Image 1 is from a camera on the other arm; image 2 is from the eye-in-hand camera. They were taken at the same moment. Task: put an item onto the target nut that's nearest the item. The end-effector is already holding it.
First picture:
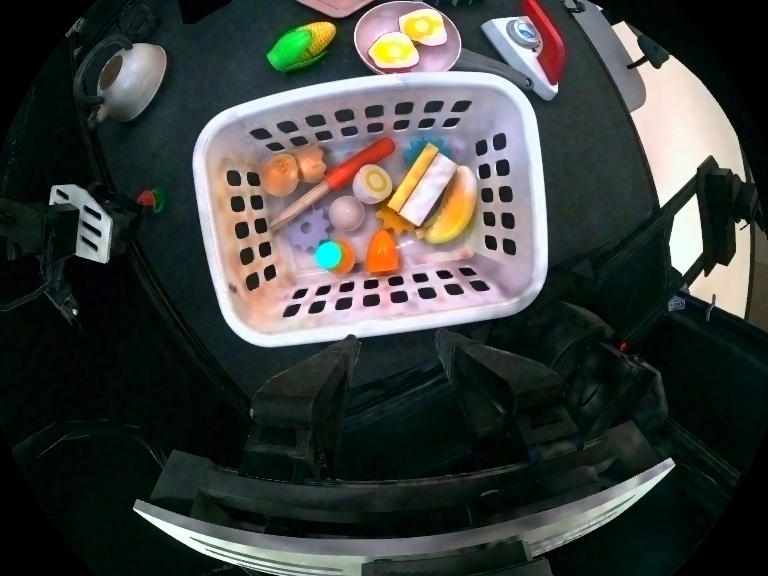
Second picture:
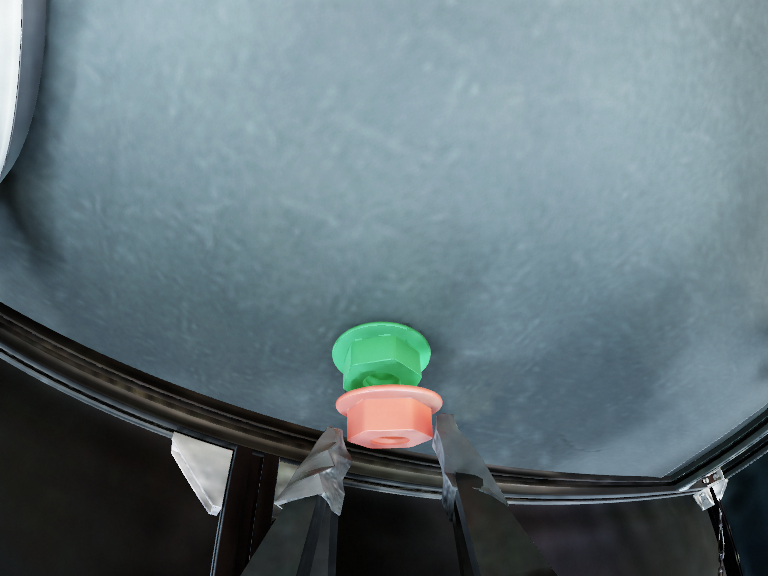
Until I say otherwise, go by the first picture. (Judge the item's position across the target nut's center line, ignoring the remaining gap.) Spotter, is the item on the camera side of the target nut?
Yes
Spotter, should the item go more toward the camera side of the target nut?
No
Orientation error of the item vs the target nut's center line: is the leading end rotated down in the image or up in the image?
Up
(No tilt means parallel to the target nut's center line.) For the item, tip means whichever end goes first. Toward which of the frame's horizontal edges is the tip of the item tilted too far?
Toward the top edge
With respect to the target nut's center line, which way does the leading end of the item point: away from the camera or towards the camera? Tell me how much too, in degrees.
Towards, 5 deg
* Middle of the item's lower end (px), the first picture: (148,203)
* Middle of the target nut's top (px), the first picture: (150,200)
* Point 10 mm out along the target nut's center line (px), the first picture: (145,201)
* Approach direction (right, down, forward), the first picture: [-0.03, -0.29, 0.96]
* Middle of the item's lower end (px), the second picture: (389,403)
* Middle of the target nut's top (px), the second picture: (381,384)
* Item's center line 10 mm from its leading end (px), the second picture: (389,432)
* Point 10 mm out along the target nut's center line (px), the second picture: (381,410)
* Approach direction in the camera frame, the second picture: [-0.01, -0.66, 0.75]
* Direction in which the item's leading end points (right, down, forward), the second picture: [-0.02, -0.80, 0.59]
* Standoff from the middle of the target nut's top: 6.1 mm
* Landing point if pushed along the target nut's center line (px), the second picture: (388,387)
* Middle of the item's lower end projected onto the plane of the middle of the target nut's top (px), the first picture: (151,202)
